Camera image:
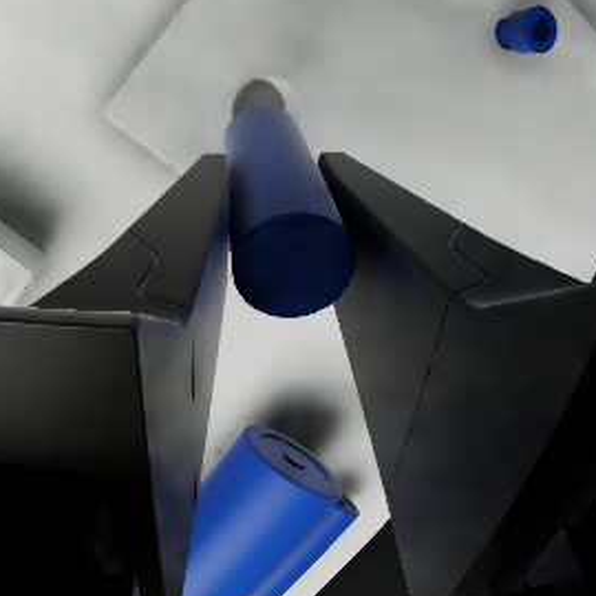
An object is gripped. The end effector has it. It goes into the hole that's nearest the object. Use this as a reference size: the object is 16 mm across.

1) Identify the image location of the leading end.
(262, 142)
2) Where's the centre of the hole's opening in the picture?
(267, 111)
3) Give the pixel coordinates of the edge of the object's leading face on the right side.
(302, 144)
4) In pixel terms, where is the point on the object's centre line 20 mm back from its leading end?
(272, 182)
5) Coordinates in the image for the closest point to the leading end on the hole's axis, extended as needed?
(298, 115)
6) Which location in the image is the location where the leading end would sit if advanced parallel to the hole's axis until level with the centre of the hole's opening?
(236, 134)
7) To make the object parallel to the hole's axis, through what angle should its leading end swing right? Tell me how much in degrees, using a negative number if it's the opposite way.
-9
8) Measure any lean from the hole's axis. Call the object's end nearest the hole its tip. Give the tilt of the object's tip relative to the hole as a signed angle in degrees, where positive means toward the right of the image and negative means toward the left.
+9°
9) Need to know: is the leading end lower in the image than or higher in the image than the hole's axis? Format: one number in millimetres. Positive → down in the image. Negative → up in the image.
5
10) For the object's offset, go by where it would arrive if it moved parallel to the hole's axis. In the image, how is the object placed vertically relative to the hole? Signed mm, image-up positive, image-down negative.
-5 mm
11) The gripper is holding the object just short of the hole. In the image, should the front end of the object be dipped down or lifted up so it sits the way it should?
down
